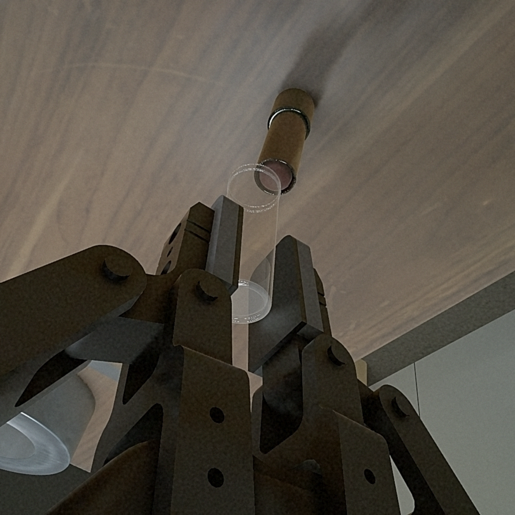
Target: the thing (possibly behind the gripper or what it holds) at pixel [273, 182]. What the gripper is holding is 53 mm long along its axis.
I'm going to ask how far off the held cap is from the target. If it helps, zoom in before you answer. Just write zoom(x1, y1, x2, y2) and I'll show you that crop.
zoom(170, 150, 300, 280)
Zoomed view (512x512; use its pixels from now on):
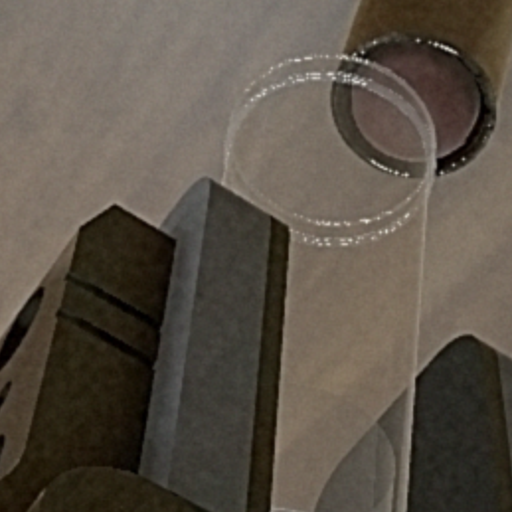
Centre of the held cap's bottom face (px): [332, 141]
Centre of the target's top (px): [407, 127]
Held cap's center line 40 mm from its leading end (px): [287, 471]
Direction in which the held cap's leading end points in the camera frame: [0.07, -0.70, 0.72]
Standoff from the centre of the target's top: 3.8 mm
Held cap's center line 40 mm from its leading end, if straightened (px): [232, 448]
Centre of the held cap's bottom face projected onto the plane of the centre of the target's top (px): [339, 118]

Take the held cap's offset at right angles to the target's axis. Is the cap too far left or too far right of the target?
left

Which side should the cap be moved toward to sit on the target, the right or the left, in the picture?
right

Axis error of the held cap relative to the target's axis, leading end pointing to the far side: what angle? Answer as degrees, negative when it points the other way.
-1

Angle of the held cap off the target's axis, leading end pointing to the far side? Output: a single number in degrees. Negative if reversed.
-1

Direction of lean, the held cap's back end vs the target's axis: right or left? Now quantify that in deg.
Right, 6 deg

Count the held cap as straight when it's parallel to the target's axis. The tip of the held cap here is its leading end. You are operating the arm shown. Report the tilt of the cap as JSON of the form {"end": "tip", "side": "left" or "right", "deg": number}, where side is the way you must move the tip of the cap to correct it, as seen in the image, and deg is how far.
{"end": "tip", "side": "right", "deg": 6}
